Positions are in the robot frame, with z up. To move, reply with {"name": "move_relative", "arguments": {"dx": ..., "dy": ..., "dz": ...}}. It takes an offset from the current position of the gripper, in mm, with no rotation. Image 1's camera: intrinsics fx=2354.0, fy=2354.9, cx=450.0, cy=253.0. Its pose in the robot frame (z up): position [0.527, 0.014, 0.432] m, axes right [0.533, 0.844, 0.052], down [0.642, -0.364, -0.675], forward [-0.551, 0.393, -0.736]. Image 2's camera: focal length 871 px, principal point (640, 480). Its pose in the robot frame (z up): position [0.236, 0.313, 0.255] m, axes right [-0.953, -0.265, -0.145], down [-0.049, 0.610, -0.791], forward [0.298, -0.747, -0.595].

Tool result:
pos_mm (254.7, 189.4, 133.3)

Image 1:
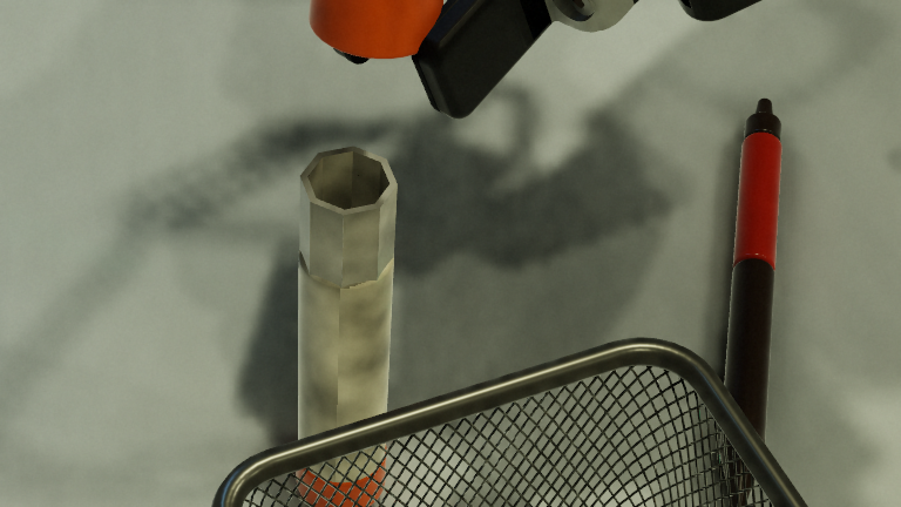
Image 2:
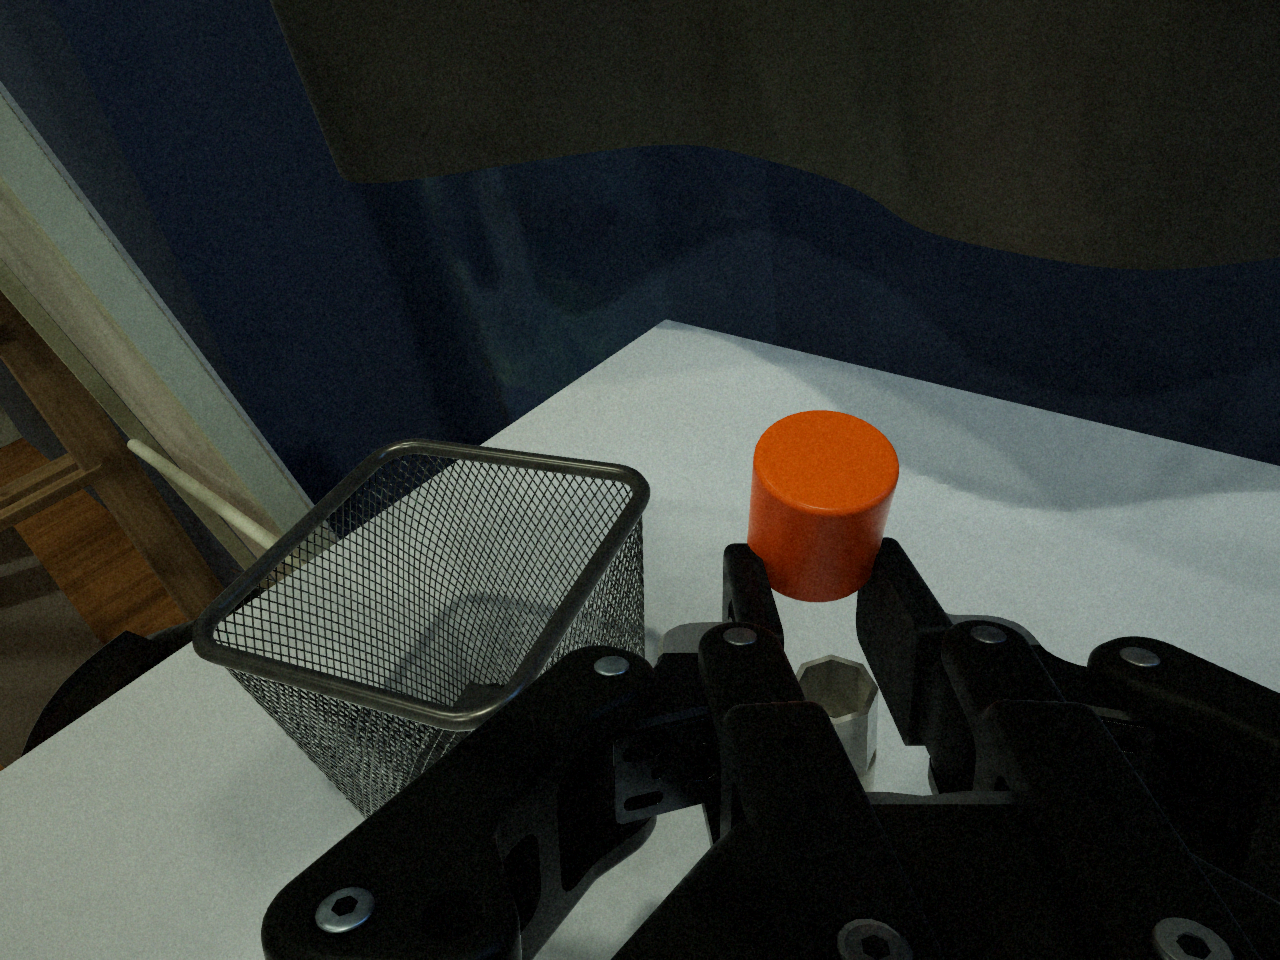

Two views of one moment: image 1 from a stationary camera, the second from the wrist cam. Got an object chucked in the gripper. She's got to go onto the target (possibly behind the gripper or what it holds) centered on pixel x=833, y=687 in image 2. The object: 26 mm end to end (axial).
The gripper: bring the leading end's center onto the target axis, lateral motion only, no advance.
{"name": "move_relative", "arguments": {"dx": -3.6, "dy": -2.3, "dz": 0.0}}
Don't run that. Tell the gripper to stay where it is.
{"name": "move_relative", "arguments": {"dx": 0.0, "dy": 0.0, "dz": 0.0}}
